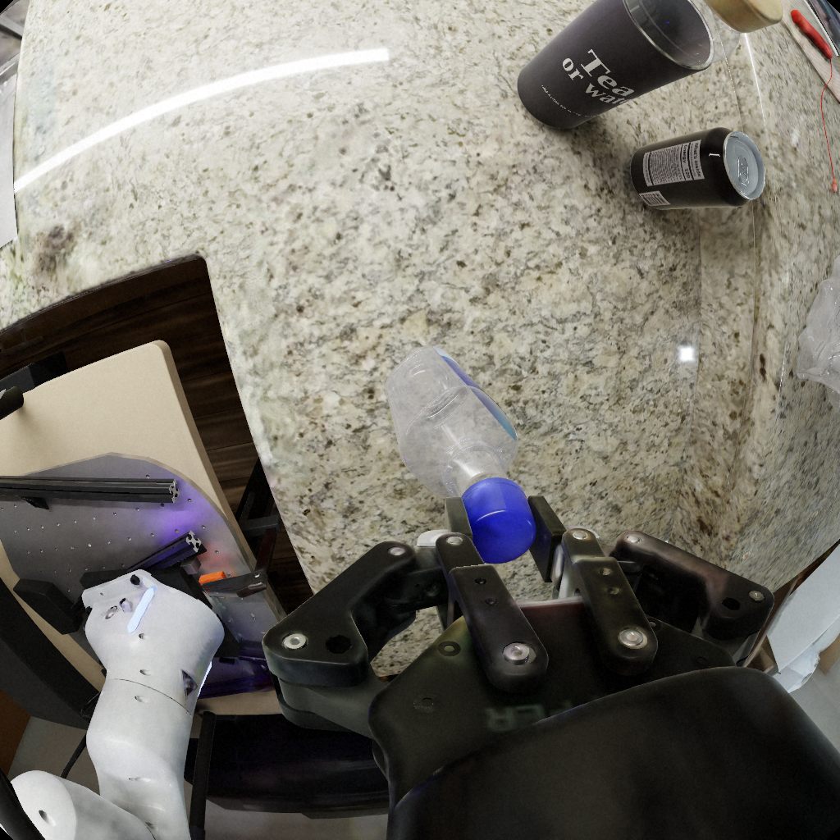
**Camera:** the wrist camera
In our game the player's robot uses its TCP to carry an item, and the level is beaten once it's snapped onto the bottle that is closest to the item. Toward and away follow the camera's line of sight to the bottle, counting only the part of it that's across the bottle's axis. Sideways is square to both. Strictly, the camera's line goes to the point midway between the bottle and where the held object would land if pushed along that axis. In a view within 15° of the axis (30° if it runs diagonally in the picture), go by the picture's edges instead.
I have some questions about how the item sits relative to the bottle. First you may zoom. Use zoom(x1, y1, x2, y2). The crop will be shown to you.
zoom(430, 450, 560, 580)
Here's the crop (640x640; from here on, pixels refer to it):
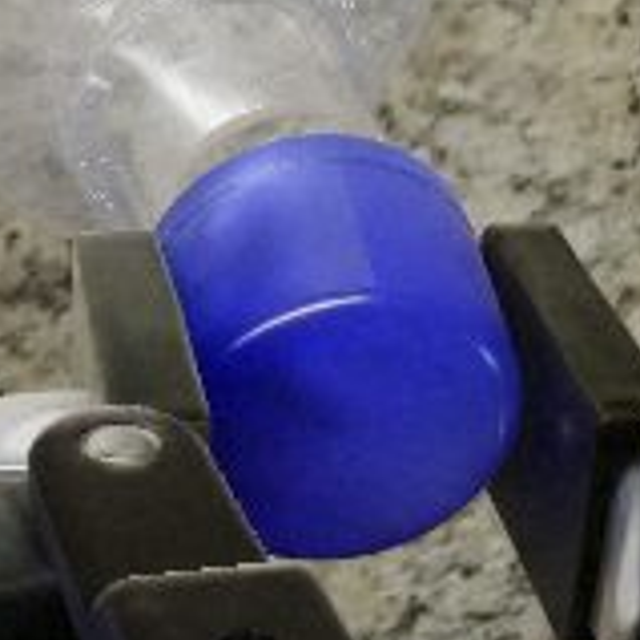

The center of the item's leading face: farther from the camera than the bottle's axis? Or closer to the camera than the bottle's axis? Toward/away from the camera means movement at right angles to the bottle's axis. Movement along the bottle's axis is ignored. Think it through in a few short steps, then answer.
Leading end at (307, 276), bottle at (279, 215)
Gap along the axis ≈ 12.2 mm
Pushed straight on, it lands at (269, 205)
Its miss has a component of 14.3 px closer to the camera
Scale that way ≈ 8.34 px/mm
Offset = 14.3 / 8.34 = 1.7 mm
Answer: Closer

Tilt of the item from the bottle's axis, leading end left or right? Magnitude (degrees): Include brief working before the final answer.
Leading end at (307, 276)
20 mm back along its center line: (343, 420)
If it were straight, that would be at (379, 411)
The difference has a component of 36.4 px left
At about 12.27 px/mm, that's 36.4 / 12.27 = 3.0 mm
Its rear end leans asin(3.0 / 20) = 9° that way, so its leading end points right
Answer: 9° right

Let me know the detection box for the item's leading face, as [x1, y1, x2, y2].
[137, 132, 473, 406]

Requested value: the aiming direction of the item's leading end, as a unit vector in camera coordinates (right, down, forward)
[0.00, -0.41, 0.91]

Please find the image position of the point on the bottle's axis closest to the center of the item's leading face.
(318, 287)

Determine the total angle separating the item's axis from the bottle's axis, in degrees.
9
